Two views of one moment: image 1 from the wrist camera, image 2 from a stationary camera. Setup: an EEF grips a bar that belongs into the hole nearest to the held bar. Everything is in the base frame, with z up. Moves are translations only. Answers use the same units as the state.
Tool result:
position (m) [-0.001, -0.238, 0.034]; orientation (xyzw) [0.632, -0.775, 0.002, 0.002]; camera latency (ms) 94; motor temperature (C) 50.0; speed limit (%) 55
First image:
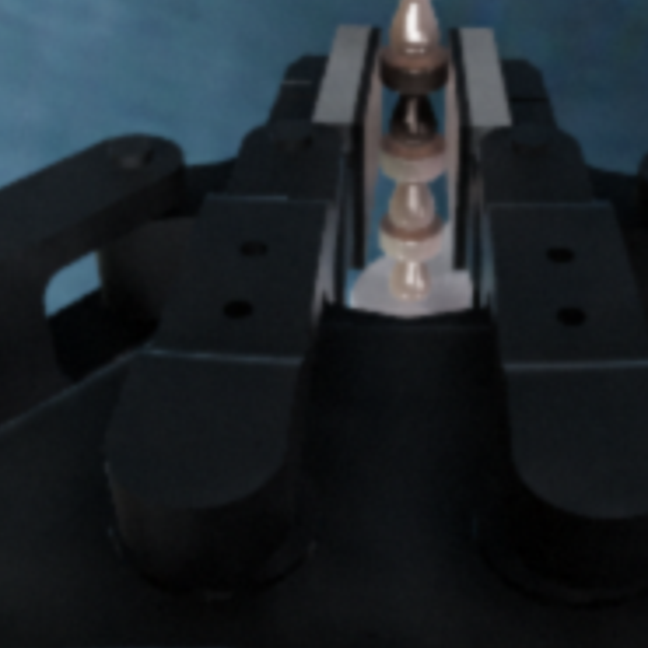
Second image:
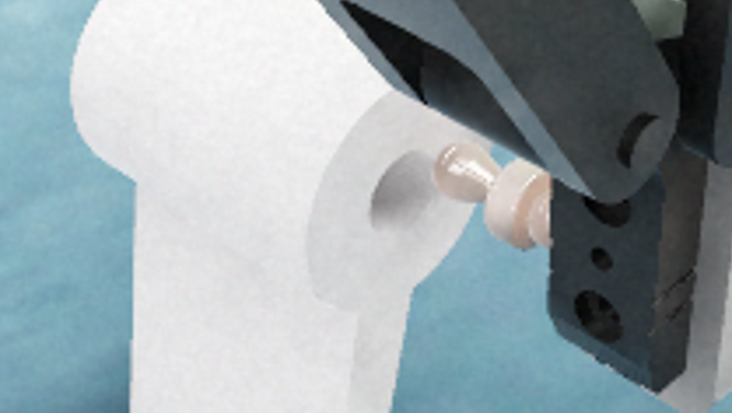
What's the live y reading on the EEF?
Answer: -0.238 m
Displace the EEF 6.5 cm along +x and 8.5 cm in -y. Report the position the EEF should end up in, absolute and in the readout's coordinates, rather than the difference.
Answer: [0.064, -0.323, 0.034]
